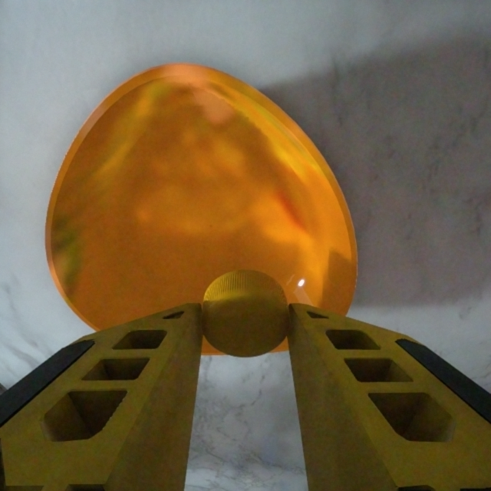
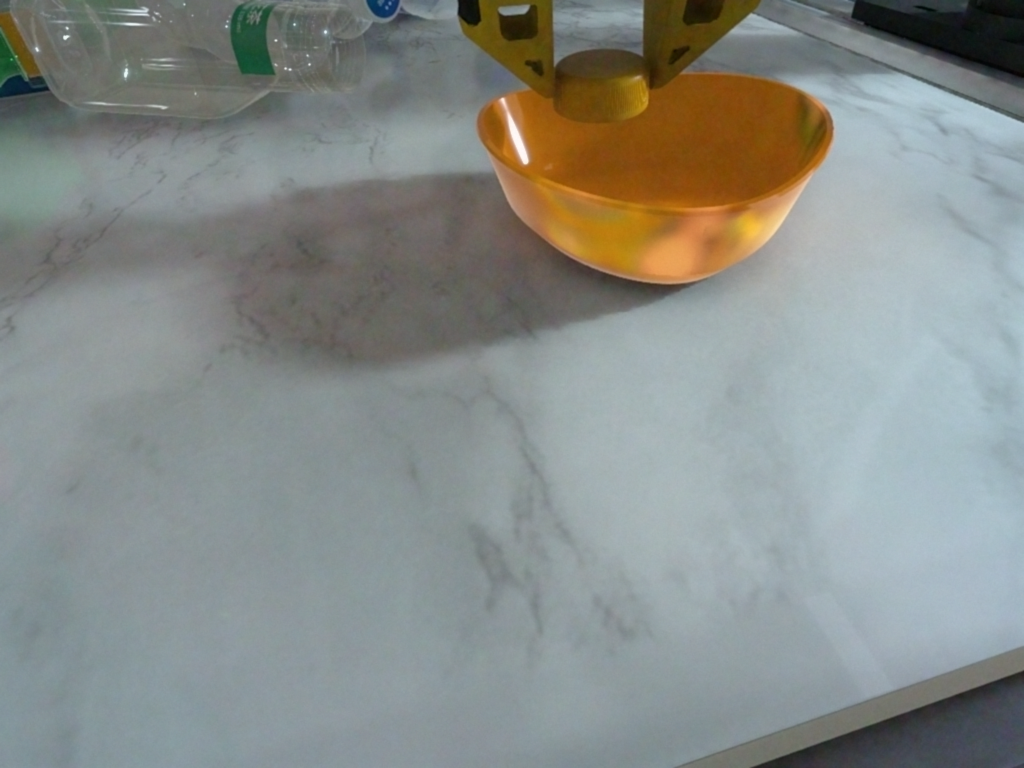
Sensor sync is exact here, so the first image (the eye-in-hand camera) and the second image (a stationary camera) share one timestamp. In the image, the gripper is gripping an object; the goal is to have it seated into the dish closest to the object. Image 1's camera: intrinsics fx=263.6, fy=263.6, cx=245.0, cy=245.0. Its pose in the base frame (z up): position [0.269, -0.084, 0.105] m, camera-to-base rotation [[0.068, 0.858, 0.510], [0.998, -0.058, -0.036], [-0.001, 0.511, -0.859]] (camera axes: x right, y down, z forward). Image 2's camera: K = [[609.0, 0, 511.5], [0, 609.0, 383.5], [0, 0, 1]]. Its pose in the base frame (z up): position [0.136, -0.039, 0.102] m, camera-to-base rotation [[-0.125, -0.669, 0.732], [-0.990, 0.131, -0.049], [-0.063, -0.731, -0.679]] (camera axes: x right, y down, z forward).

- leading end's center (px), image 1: (245, 304)
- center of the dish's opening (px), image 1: (209, 267)
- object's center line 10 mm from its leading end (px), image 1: (245, 324)
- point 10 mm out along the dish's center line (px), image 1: (205, 286)
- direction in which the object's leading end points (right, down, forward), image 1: [-0.01, -0.46, 0.89]
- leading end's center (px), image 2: (599, 103)
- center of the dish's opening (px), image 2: (647, 124)
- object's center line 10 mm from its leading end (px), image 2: (600, 70)
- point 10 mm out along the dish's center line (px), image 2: (650, 89)
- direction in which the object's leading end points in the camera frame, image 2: [0.07, 0.69, 0.72]
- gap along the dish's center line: 2.2 mm
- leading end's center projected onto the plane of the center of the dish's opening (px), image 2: (599, 110)
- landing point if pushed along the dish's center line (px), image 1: (245, 300)

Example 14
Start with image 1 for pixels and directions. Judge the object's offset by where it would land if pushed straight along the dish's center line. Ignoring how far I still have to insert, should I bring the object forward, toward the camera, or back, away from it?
I should bring it forward.

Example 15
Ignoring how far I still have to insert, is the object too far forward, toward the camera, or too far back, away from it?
It's too far back.

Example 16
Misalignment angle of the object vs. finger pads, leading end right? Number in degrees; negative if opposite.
0

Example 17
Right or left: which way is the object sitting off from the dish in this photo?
right

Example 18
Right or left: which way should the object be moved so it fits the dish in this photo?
left

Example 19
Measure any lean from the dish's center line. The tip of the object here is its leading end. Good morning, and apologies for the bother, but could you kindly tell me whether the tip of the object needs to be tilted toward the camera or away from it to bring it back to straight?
Toward

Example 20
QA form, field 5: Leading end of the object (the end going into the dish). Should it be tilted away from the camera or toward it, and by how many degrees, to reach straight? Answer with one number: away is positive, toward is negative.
-3°

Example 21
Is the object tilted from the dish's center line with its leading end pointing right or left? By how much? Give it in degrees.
0°
